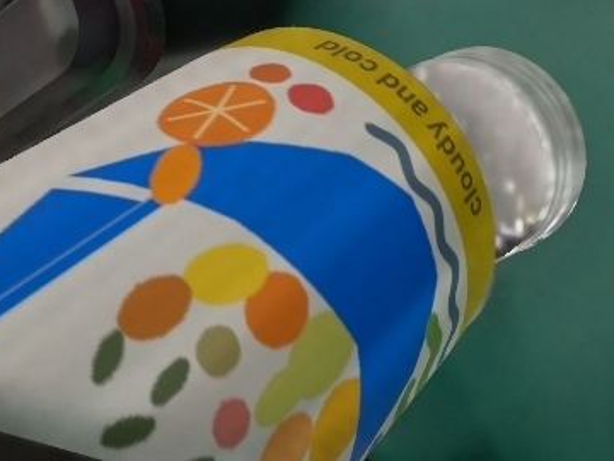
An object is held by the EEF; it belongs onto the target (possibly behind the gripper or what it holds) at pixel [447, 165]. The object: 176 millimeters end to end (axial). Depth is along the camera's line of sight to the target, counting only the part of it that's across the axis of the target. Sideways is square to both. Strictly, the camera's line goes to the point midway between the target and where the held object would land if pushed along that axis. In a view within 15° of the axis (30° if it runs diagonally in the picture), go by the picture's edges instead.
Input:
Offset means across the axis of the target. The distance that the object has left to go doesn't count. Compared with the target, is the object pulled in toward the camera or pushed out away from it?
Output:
Pushed out
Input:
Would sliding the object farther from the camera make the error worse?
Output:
Yes
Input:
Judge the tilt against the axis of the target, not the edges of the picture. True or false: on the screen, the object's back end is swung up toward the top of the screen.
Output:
False
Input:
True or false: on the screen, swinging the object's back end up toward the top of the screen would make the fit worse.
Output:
False
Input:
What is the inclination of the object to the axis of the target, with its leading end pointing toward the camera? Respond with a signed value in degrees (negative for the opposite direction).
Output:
8
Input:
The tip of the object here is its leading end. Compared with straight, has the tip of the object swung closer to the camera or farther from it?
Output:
closer
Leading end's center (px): (342, 185)
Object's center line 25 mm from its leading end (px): (260, 254)
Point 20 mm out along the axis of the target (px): (395, 186)
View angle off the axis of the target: 29 degrees
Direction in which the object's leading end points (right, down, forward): [0.56, -0.35, 0.75]
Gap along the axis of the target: 17.3 mm
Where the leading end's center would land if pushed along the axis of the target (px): (389, 168)
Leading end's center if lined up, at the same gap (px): (402, 183)
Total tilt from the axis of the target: 16 degrees
